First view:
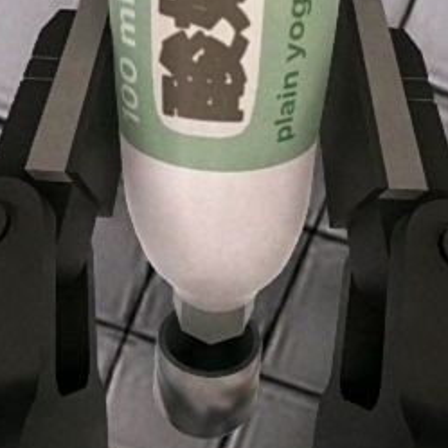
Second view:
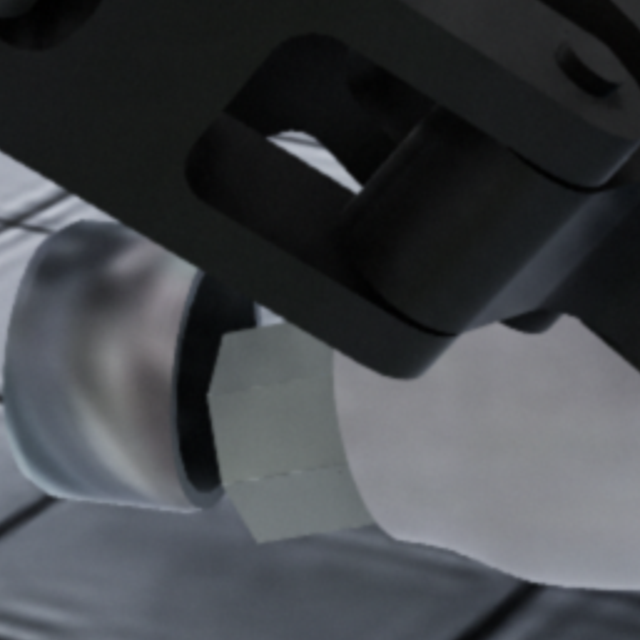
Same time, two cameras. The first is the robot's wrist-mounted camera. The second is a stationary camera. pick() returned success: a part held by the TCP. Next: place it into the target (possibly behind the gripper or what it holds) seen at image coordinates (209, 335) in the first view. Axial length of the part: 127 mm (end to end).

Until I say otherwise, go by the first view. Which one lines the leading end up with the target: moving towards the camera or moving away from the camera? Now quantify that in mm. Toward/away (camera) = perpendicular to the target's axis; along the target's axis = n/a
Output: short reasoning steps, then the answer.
The first view: leading end at (213, 305), target at (209, 335)
The second view: leading end at (256, 437), target at (216, 372)
Let g be the gap along the axis, d the offset away from the first view's camera, and s the offset to the right in the first view
s ≈ 0.5 mm
In the first view it looks 6.5 mm out along the axis: 0.78 g + 0.63 d = 6.5
In the second view it looks 5.3 mm across the axis (down is positive): 0.91 d + 0.42 s = 5.3
Solving: g = 3.8 mm, d = 5.6 mm
Final answer: Towards, 5.6 mm
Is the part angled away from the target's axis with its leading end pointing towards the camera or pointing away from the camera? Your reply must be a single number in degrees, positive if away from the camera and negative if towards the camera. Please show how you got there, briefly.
If it were straight, the part would be seen about 54° from end-on
It's seen about 38° from end-on
Its back end leans 54 - 38 = 16° towards the camera, so its leading end points away from the camera
Final answer: +16
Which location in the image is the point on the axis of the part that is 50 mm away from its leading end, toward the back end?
(221, 132)
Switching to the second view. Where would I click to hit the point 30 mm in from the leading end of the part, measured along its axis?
(574, 378)
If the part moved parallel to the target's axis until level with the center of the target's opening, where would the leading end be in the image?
(216, 432)
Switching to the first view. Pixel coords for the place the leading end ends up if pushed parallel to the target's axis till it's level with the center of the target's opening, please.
(212, 319)
